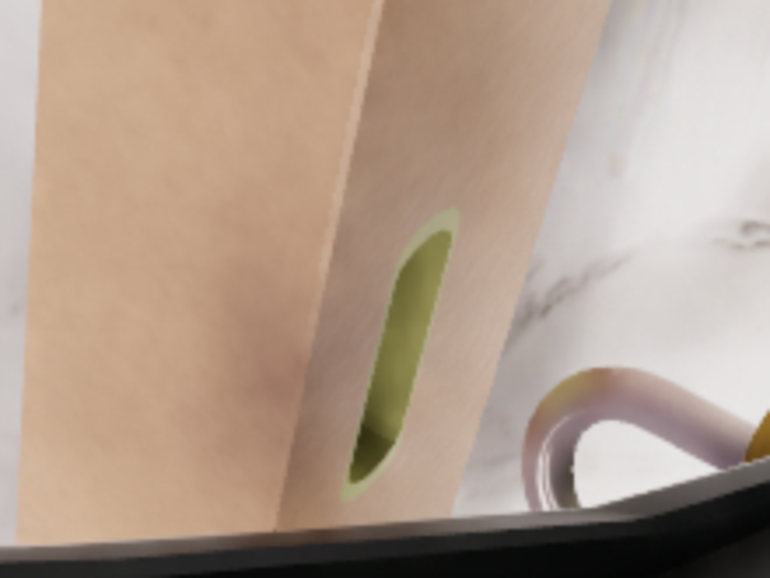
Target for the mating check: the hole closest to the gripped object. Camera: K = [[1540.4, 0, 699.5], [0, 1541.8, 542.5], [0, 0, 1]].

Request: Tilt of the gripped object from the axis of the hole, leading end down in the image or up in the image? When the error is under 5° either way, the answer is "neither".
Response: neither
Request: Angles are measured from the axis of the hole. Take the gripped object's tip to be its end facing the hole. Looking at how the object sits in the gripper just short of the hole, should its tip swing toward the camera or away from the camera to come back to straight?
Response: Its tip should swing 14° toward the camera.
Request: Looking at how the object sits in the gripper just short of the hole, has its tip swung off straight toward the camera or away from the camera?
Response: Its tip has swung 14° away from the camera.
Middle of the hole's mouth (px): (398, 363)
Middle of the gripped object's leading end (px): (527, 437)
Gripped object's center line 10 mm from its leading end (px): (612, 484)
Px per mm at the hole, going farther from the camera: 3.5
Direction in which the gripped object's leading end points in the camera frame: [-0.82, -0.46, 0.33]
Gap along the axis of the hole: 14.6 mm
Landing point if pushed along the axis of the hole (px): (399, 361)
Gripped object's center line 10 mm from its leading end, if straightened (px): (617, 490)
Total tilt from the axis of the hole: 14°
